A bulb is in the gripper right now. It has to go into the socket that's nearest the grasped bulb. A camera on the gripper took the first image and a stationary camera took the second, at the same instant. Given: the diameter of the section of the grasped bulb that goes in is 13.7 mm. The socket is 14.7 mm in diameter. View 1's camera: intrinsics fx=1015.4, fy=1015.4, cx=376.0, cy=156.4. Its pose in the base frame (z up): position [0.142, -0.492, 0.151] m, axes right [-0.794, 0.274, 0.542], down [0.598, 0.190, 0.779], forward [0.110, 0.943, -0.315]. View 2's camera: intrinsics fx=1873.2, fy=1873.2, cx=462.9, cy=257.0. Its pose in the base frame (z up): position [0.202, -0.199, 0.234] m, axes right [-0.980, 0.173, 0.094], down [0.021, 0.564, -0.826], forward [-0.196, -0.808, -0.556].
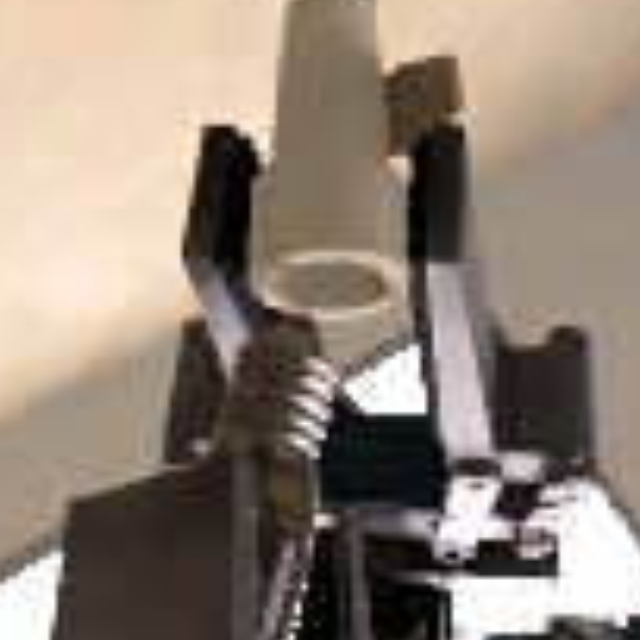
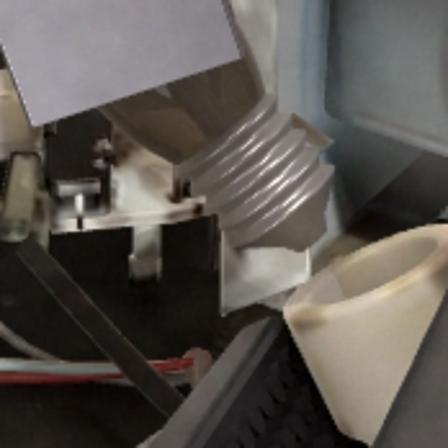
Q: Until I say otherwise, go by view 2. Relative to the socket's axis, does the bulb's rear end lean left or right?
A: Left
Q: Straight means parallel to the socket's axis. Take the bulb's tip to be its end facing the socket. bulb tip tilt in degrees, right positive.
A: 14
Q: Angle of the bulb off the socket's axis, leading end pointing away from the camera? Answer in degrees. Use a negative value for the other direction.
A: -3
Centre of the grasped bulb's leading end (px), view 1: (296, 327)
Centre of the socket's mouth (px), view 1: (329, 286)
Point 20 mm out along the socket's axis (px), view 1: (328, 436)
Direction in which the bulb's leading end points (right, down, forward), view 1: [0.21, -0.85, 0.49]
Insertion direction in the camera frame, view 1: [-0.02, -0.84, 0.54]
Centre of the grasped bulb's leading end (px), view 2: (313, 242)
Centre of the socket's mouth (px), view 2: (371, 268)
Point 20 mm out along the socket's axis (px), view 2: (293, 102)
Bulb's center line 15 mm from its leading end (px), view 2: (225, 134)
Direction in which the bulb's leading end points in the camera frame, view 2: [0.61, 0.76, 0.22]
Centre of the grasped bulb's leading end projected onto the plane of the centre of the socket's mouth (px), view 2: (333, 284)
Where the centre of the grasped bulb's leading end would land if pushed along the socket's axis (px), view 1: (297, 291)
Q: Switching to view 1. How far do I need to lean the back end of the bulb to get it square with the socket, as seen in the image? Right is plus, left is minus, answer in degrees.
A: 13°
